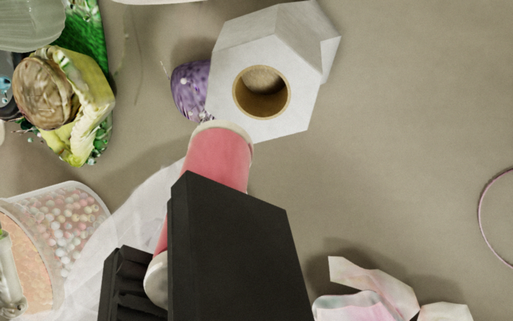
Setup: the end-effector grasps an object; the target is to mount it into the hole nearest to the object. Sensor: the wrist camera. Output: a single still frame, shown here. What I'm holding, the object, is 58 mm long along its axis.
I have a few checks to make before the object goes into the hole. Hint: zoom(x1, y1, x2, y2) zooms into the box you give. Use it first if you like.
zoom(150, 0, 390, 240)
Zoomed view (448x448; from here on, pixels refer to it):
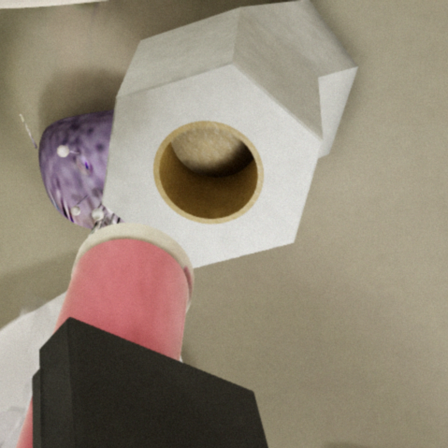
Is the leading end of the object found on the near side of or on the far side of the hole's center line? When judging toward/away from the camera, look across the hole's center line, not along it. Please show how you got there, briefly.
Leading end at [135, 273], hole at [208, 174]
Gap along the axis ≈ 54.3 mm
Pushed straight in, it lands at [169, 142]
Its miss has a component of 22.7 px to the near side
Scale that way ≈ 4.03 px/mm
Offset = 22.7 / 4.03 = 5.6 mm
Answer: near side
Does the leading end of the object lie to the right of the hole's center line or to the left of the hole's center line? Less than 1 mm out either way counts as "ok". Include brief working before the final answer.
Leading end at [135, 273], hole at [208, 174]
Gap along the axis ≈ 54.3 mm
Pushed straight in, it lands at [169, 142]
Its miss has a component of 44.4 px left
Scale that way ≈ 4.43 px/mm
Offset = 44.4 / 4.43 = 10.0 mm
Answer: left
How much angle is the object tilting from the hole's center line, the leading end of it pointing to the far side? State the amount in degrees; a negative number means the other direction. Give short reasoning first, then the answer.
Leading end at [135, 273]
10 mm back along its center line: [127, 308]
If it were straight, that would be at [126, 306]
The difference has a component of 1.3 px to the far side
At about 4.94 px/mm, that's 1.3 / 4.94 = 0.3 mm
Its tail end leans asin(0.3 / 10) = 2° that way, so its leading end points to the near side
Answer: -2
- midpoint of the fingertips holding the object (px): [81, 445]
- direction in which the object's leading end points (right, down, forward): [0.07, -0.59, 0.80]
